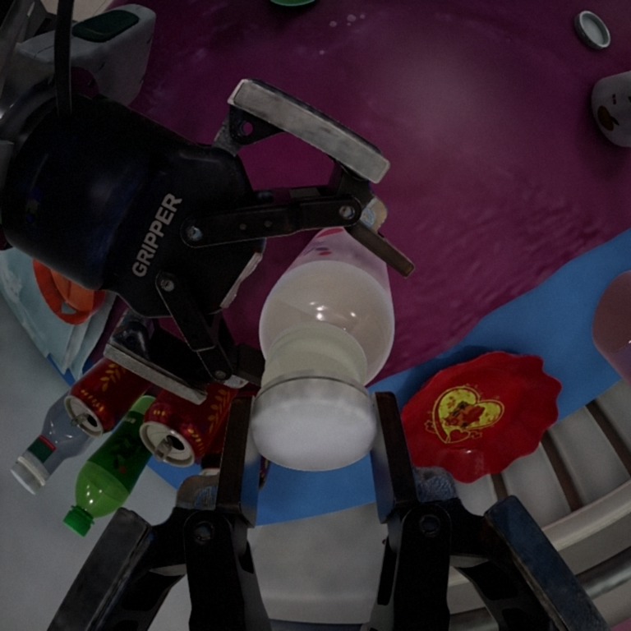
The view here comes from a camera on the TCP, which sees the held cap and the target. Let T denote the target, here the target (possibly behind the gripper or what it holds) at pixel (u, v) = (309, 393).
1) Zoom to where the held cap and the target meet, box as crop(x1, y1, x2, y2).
crop(230, 300, 440, 510)
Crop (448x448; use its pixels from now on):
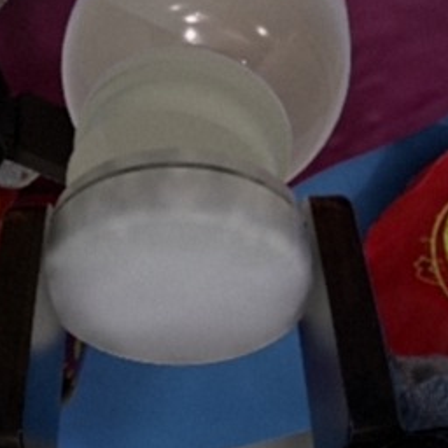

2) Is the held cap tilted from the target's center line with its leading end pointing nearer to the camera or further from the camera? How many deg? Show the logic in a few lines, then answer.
If it were straight, the held cap would be seen about 44° from end-on
It's seen about 50° from end-on
Its back end leans 50 - 44 = 6° further from the camera, so its leading end points nearer to the camera
Final answer: Nearer, 6°

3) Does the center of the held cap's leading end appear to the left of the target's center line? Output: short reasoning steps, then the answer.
Leading end at (178, 240), target at (168, 199)
Gap along the axis ≈ 9.8 mm
Pushed straight on, it lands at (187, 200)
Its miss has a component of 18.2 px to the right
Scale that way ≈ 6.06 px/mm
Offset = 18.2 / 6.06 = 3.0 mm
Final answer: No

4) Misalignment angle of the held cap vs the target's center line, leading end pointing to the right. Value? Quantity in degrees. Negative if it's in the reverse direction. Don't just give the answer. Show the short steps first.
Leading end at (178, 240)
10 mm back along its center line: (177, 293)
If it were straight, that would be at (167, 287)
The difference has a component of 10.9 px to the right
At about 7.03 px/mm, that's 10.9 / 7.03 = 1.6 mm
Its back end leans asin(1.6 / 10) = 9° that way, so its leading end points to the left
Final answer: -9
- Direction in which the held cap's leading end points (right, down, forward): [0.01, -0.54, 0.84]
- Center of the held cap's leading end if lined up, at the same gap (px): (158, 238)
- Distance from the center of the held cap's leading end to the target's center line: 3.0 mm
